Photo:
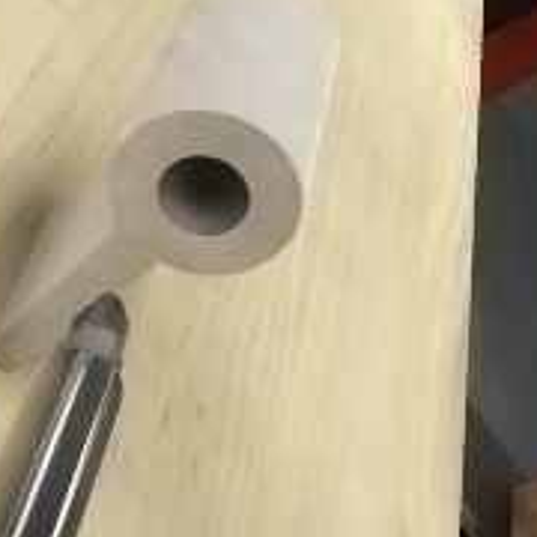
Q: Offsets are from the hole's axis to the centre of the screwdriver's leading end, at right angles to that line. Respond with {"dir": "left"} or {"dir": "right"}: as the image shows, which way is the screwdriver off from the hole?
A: {"dir": "left"}
